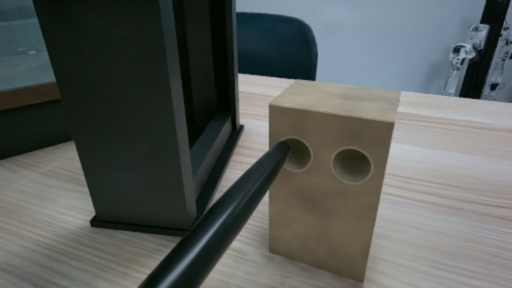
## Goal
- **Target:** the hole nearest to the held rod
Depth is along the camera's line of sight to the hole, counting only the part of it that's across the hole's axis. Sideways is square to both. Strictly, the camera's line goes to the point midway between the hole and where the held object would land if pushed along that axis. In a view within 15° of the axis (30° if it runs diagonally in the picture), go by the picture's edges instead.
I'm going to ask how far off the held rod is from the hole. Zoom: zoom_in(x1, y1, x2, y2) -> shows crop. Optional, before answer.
zoom_in(250, 110, 350, 210)
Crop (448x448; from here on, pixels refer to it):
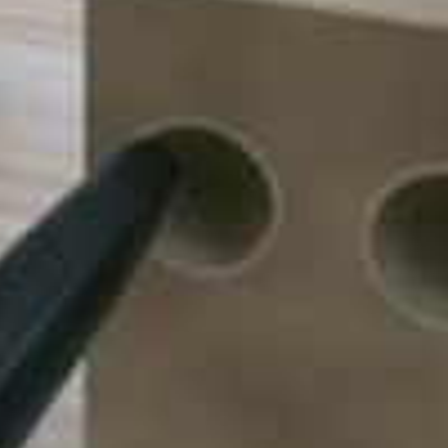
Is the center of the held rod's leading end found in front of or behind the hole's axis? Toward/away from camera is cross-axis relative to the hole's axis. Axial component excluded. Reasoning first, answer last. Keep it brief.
Leading end at [157, 165], hole at [196, 199]
Gap along the axis ≈ 6.3 mm
Pushed straight in, it lands at [180, 137]
Its miss has a component of 39.4 px toward the viewer
Scale that way ≈ 8.5 px/mm
Offset = 39.4 / 8.5 = 4.6 mm
Answer: In front
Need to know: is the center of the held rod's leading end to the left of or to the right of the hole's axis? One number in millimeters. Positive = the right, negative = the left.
-5.0
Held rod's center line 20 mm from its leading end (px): [74, 268]
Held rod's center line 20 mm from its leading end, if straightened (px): [74, 269]
